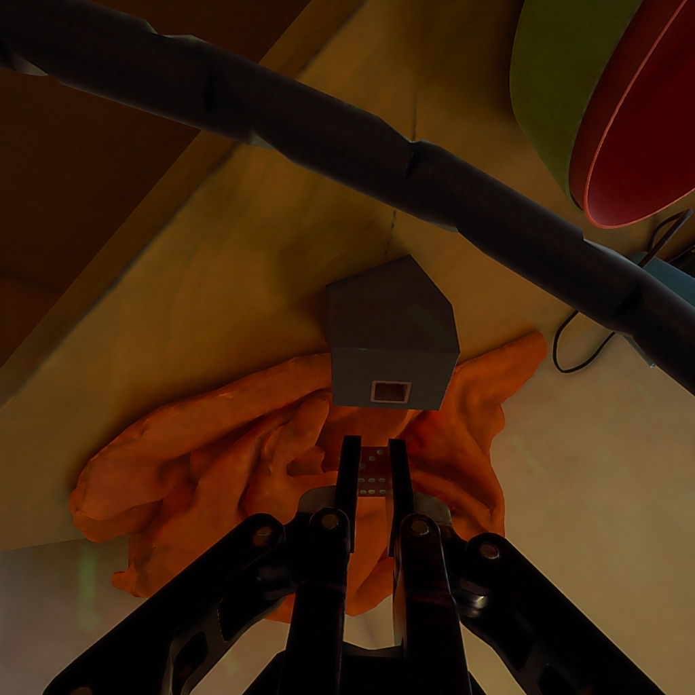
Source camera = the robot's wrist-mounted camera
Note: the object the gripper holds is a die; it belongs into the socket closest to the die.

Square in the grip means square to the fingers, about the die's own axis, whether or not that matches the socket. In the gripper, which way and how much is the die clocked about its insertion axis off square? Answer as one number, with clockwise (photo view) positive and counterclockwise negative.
-6°
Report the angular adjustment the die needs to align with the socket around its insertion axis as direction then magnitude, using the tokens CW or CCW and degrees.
CW 6
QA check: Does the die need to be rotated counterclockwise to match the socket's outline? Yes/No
No
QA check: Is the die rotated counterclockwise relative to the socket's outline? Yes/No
Yes
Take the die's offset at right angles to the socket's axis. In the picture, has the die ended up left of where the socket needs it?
Yes
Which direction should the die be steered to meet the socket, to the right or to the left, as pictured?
It should be steered to the right.
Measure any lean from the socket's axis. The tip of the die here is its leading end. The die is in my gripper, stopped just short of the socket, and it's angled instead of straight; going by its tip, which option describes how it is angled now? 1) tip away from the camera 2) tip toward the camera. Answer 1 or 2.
1
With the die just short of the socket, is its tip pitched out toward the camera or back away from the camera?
Back away from the camera
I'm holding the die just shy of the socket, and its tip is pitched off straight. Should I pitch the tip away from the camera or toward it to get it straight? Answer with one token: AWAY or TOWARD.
TOWARD
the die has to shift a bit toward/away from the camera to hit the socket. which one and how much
away, 3.0 mm
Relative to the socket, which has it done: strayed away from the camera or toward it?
toward
